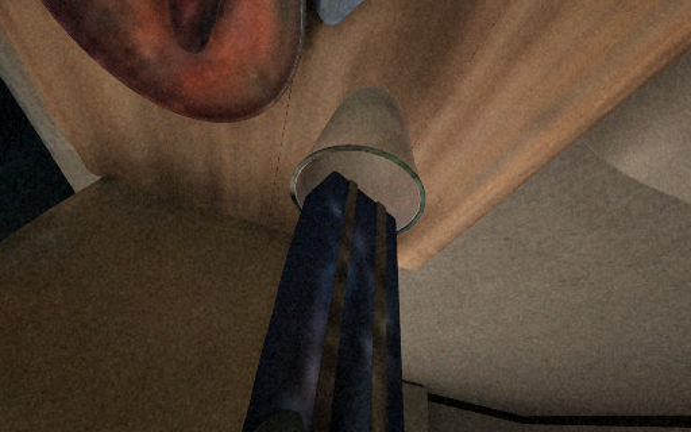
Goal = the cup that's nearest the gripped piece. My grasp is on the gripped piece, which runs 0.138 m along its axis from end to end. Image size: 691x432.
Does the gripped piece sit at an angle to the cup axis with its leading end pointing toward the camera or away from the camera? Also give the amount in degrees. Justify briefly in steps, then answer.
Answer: If it were straight, the gripped piece would be seen about 49° from end-on
It's seen about 41° from end-on
Its rear end leans 49 - 41 = 8° toward the camera, so its leading end points away from the camera
Answer: 8 deg away
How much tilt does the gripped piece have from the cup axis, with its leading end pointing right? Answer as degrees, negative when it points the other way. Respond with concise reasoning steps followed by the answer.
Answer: Leading end at [352, 206]
50 mm back along its center line: [343, 267]
If it were straight, that would be at [340, 273]
The difference has a component of 2.8 px right
At about 1.83 px/mm, that's 2.8 / 1.83 = 1.5 mm
Its rear end leans asin(1.5 / 50) = 2° that way, so its leading end points left
Answer: -2
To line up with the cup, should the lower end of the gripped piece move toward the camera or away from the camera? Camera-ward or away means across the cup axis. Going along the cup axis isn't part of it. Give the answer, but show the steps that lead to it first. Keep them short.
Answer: Leading end at [352, 206], cup at [355, 203]
Gap along the axis ≈ 21.9 mm
Pushed straight in, it lands at [356, 183]
Its miss has a component of 19.2 px toward the camera
Scale that way ≈ 0.93 px/mm
Offset = 19.2 / 0.93 = 20.6 mm
Answer: Away
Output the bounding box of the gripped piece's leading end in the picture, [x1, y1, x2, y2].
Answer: [305, 166, 398, 238]
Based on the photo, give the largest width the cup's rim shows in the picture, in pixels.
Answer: 129
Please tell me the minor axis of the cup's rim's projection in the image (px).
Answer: 87
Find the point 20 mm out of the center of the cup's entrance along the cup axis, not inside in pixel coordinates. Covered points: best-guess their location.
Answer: [351, 223]
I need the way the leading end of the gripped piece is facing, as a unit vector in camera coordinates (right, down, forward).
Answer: [0.11, -0.68, 0.73]
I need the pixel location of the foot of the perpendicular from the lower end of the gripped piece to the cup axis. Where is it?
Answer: [351, 225]
